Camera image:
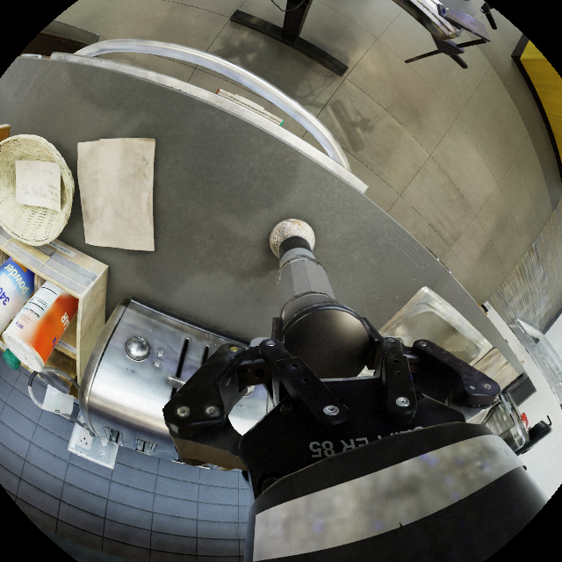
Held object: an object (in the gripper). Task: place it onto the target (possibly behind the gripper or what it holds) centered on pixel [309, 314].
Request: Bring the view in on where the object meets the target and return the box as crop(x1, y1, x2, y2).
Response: crop(240, 270, 390, 420)
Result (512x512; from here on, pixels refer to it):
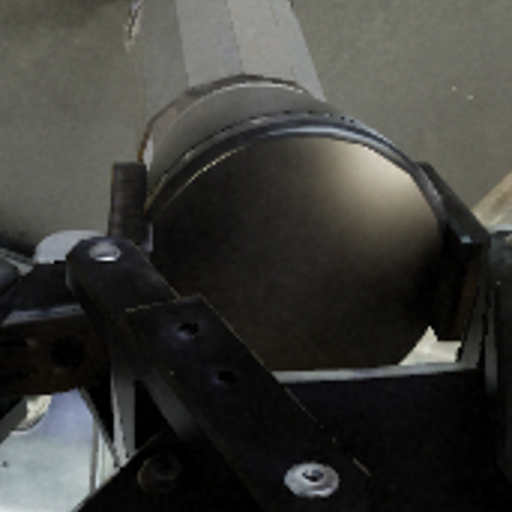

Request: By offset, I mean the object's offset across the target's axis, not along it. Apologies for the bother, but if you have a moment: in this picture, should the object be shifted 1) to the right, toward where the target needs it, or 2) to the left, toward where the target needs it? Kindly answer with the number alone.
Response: 2

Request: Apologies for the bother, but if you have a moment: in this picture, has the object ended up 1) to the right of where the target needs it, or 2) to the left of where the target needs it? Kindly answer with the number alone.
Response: 1

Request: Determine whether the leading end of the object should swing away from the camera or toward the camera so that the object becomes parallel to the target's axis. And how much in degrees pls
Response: toward, 26°

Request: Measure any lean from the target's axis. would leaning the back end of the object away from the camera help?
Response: yes

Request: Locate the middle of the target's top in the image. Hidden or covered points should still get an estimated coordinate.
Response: [238, 152]

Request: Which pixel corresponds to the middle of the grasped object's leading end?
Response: [254, 185]

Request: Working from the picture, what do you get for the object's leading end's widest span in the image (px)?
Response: 213 px

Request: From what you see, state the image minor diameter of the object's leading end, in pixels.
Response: 196 px

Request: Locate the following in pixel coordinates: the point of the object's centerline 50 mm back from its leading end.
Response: [291, 280]

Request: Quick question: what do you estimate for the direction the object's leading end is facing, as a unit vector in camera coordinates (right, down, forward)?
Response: [0.00, -0.17, 0.99]

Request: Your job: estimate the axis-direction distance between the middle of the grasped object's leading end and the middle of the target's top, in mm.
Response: 12.2 mm

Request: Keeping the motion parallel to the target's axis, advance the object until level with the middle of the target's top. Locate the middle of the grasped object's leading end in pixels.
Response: [246, 150]

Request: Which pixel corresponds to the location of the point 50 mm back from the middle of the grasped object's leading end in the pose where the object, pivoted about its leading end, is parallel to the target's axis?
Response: [292, 368]
